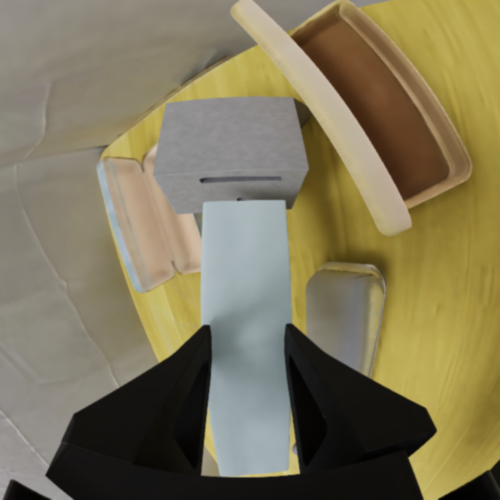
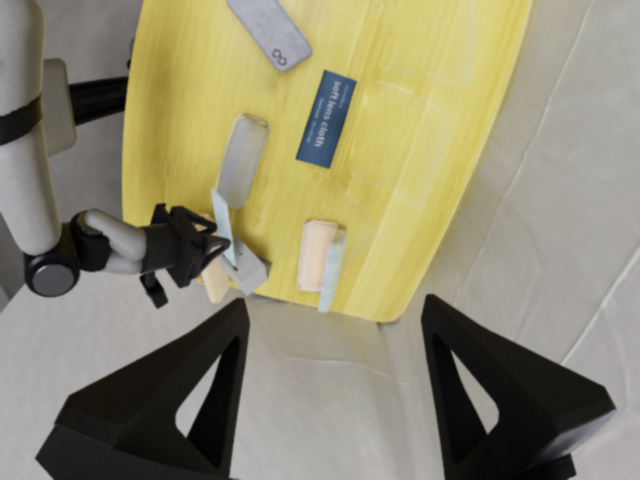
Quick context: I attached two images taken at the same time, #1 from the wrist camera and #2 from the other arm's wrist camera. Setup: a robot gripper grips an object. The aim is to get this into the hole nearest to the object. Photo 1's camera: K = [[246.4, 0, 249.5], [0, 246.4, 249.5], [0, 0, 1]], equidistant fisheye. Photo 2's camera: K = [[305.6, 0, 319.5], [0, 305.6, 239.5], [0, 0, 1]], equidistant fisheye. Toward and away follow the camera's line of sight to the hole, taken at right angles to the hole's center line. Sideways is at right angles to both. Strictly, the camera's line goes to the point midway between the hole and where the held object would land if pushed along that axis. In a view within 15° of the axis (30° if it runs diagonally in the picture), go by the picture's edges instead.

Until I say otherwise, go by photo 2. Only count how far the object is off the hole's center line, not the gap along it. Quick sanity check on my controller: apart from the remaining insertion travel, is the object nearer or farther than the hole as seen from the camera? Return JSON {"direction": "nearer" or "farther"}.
{"direction": "farther"}

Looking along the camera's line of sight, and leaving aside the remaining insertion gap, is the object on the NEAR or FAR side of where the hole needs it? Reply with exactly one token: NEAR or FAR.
FAR

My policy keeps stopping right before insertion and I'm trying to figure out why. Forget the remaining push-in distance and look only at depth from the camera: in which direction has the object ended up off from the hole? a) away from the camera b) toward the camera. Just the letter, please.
a

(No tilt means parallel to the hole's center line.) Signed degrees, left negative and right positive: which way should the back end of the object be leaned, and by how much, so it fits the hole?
-5°

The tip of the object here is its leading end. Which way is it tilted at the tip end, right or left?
left
